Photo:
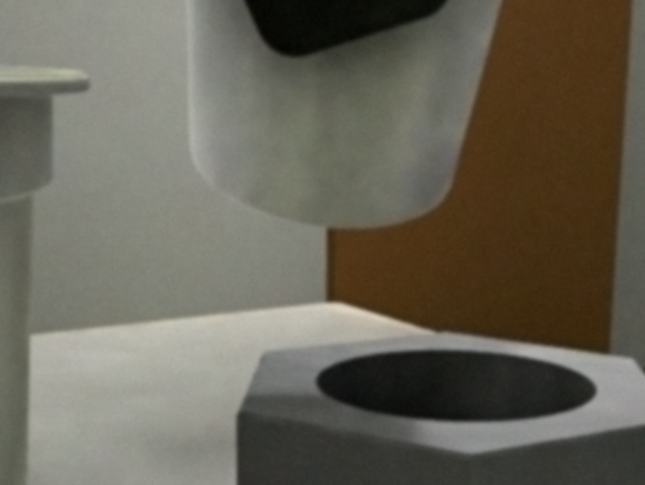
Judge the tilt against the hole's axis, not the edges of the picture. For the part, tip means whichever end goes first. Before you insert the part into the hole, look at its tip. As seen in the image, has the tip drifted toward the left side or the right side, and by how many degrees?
The left side, 7 degrees
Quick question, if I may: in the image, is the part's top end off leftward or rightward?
It is off 7° rightward.
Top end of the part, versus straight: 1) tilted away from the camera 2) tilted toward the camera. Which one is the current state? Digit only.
2
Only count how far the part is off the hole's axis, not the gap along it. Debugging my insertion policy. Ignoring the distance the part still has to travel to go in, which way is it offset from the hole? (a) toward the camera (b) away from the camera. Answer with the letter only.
b
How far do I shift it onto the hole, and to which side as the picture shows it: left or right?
19.4 mm to the right
